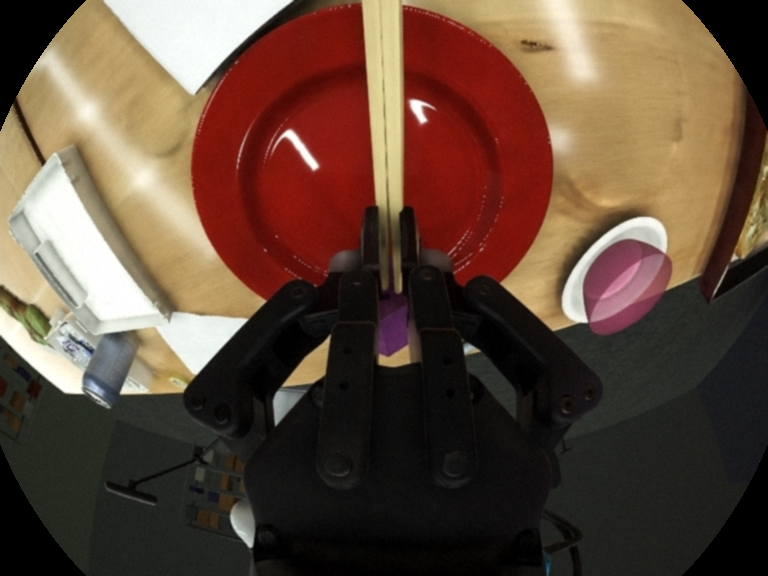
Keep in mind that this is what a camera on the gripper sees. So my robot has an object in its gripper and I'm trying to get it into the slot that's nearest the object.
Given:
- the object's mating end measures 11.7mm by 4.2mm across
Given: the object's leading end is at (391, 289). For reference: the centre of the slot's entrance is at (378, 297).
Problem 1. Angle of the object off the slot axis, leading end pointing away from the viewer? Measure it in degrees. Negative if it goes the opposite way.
2

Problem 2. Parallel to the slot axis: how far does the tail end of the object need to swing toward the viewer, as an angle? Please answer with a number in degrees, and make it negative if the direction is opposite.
-2

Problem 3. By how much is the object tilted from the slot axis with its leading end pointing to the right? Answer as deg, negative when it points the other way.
-6

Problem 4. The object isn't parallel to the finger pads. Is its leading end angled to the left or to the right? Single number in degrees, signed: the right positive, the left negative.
0

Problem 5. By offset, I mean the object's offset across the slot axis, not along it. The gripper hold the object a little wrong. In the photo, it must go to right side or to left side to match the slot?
Left side

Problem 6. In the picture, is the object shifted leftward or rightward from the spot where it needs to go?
It's shifted rightward.

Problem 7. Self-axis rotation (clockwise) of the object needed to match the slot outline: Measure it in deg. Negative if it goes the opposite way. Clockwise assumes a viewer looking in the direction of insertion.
-26

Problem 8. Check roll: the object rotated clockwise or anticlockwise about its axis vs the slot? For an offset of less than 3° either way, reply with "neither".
Clockwise

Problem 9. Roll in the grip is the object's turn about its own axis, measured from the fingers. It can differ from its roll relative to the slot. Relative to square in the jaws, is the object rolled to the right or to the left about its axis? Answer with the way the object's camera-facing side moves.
Left
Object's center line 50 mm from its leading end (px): (389, 210)
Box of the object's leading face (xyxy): [381, 284, 401, 293]
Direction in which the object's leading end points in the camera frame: [0.04, 0.70, 0.72]
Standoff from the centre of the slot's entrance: 4 mm
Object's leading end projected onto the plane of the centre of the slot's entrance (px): (392, 293)
